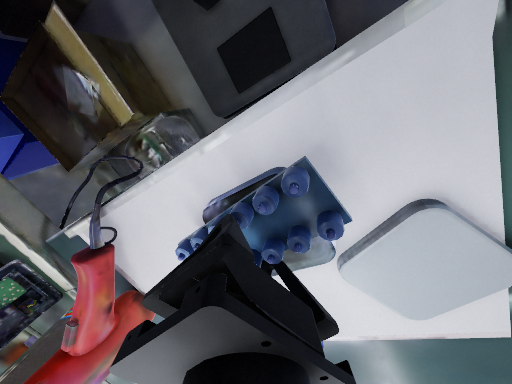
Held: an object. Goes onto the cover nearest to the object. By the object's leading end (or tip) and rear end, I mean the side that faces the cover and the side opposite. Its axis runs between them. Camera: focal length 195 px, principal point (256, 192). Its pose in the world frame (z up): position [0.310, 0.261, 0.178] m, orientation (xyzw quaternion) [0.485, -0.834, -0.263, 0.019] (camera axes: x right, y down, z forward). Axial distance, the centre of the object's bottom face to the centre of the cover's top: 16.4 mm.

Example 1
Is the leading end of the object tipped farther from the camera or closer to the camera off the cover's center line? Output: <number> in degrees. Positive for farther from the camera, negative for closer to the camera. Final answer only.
-1
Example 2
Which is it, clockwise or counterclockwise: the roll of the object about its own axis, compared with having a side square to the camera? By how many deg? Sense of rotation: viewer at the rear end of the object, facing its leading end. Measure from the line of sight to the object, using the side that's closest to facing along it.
29 degrees clockwise
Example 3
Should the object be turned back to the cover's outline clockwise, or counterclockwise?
clockwise
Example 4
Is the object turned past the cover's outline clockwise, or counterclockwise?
counterclockwise
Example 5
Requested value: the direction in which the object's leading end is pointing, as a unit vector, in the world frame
[-0.01, -0.03, -1.00]
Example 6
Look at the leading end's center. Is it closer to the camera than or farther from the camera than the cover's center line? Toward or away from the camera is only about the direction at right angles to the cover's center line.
closer
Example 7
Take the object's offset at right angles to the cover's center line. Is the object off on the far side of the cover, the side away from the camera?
No
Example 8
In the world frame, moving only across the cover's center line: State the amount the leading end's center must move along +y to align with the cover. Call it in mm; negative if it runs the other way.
-1
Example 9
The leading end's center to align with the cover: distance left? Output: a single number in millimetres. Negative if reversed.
-16
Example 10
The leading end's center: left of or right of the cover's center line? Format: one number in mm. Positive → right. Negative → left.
-16
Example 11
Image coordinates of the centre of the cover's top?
(265, 235)
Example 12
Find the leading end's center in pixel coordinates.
(250, 231)
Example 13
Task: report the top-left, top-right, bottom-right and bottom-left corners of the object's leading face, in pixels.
(180, 241), (305, 155), (351, 216), (217, 276)
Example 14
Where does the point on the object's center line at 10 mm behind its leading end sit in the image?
(247, 237)
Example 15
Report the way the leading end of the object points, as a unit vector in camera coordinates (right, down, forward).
[0.26, -0.46, 0.85]
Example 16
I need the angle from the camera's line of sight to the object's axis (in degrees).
43
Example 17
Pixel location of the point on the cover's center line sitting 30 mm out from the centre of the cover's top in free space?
(260, 256)
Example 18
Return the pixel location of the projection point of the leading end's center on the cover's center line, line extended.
(263, 246)
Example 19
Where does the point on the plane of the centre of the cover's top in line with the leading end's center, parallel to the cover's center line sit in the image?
(254, 221)
